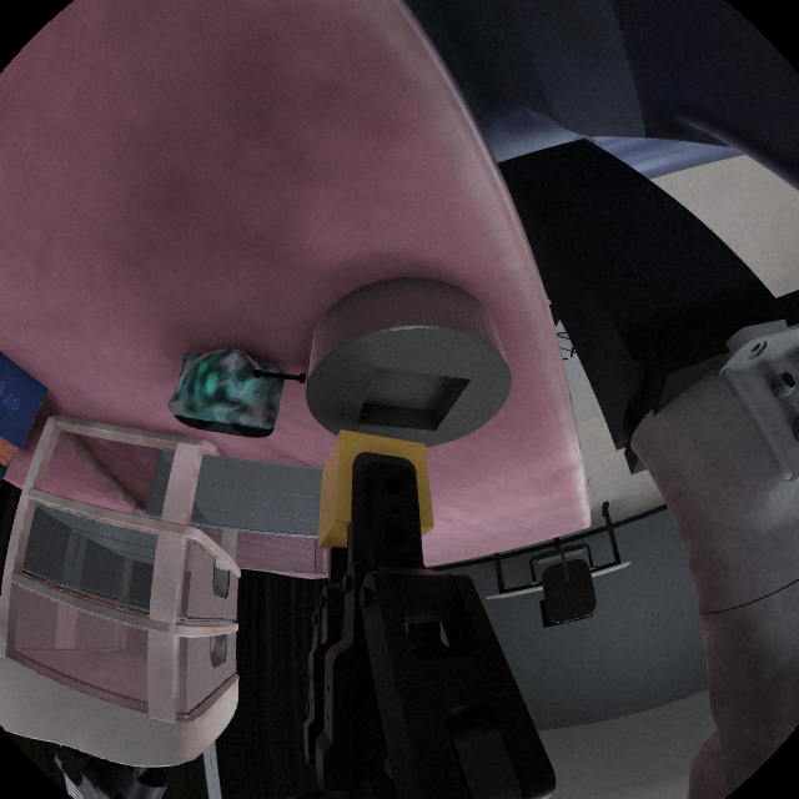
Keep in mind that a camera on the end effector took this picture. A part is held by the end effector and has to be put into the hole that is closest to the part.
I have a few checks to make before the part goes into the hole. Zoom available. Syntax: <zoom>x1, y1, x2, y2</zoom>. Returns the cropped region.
<zoom>270, 260, 560, 550</zoom>
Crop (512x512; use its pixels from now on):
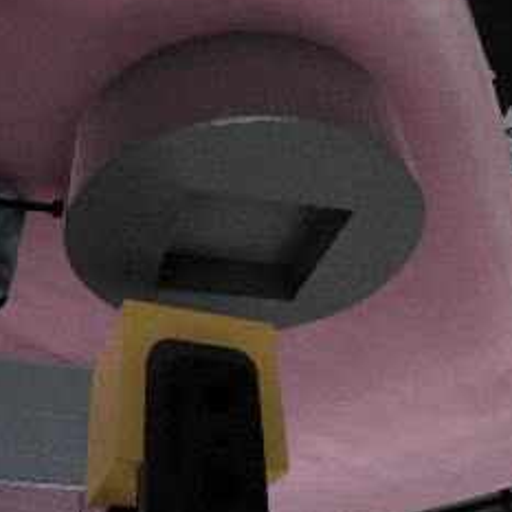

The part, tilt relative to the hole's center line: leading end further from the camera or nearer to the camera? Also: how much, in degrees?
4° further

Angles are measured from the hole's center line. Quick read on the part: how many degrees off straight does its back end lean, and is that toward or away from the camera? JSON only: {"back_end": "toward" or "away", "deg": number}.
{"back_end": "toward", "deg": 4}

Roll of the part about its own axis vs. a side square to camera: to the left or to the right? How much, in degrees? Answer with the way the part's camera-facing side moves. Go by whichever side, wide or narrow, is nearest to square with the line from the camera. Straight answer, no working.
18° right

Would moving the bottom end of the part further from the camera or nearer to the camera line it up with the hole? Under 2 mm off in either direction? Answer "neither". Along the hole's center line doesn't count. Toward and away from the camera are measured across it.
nearer

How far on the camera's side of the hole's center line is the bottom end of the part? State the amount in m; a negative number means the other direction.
-0.006

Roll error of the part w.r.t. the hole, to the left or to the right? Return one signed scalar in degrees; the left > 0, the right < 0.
-6

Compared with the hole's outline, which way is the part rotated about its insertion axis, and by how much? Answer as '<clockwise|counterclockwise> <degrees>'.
clockwise 6
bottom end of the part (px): (176,351)
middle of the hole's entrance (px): (247,252)
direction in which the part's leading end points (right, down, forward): [-0.05, -0.77, 0.64]
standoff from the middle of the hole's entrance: 0.022 m
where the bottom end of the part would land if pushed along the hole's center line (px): (175,269)
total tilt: 4°
